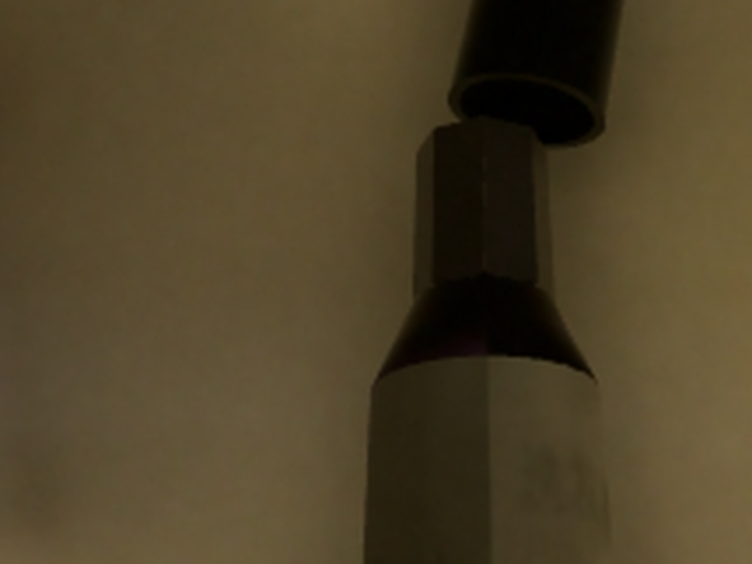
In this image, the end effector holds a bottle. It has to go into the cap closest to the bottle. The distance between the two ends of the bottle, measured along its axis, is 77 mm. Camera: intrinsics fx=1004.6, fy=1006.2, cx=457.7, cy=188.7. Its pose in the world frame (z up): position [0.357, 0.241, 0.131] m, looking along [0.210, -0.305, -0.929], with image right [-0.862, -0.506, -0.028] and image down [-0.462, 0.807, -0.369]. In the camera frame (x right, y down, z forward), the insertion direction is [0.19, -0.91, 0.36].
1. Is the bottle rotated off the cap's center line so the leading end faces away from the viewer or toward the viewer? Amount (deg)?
Away, 9.1°
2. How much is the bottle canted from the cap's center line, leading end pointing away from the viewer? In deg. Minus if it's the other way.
9.1
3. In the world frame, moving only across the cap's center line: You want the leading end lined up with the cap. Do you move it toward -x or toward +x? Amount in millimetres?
-x, 4.2 mm
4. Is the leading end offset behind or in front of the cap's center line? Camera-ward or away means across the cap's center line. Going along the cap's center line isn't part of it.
In front
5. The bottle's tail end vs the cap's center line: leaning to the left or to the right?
Right
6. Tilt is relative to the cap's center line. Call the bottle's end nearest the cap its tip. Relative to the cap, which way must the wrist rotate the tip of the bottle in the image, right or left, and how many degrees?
Right, 10.7 degrees
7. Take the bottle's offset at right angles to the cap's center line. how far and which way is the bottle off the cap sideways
4.6 mm left
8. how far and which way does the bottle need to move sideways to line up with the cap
4.6 mm right
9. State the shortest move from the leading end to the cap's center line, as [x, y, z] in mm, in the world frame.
[-4.2, -1.5, -1.9]
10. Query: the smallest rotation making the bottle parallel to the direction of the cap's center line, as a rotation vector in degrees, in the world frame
[-8, -3, -11]
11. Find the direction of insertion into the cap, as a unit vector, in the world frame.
[0.33, -0.94, -0.01]
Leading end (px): [481, 153]
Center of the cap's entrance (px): [525, 113]
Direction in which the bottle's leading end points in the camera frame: [0.00, -0.86, 0.51]
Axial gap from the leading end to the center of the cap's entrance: 7.5 mm
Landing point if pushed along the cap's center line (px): [492, 100]
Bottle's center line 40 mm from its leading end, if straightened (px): [415, 474]
